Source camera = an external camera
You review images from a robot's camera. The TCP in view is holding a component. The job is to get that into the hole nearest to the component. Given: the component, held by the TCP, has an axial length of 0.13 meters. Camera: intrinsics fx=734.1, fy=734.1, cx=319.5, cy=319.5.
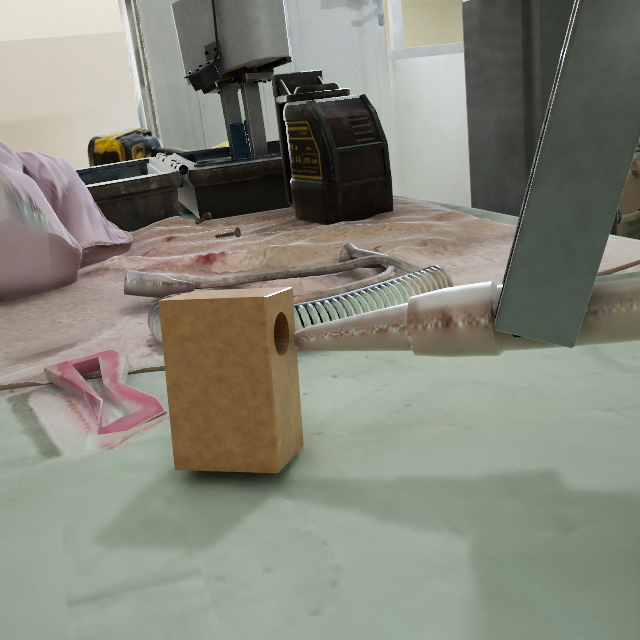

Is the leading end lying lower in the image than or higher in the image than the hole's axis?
lower
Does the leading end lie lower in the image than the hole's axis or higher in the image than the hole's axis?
lower
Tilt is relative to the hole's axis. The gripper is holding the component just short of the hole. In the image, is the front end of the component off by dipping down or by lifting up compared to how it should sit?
down
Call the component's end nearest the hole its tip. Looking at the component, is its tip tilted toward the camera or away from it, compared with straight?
away
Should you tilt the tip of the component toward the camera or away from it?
toward
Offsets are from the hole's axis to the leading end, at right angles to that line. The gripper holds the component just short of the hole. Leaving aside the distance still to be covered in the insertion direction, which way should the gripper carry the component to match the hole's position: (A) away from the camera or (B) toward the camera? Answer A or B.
B
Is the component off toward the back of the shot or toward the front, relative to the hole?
Toward the back
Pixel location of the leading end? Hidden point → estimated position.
(296, 340)
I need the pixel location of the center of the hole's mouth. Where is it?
(281, 334)
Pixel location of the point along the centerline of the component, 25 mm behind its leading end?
(378, 330)
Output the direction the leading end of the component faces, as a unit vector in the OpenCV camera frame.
[-0.94, 0.12, 0.32]
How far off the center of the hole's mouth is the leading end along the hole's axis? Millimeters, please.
1 mm
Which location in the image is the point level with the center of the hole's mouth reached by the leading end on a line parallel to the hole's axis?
(291, 340)
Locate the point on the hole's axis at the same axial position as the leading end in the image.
(286, 334)
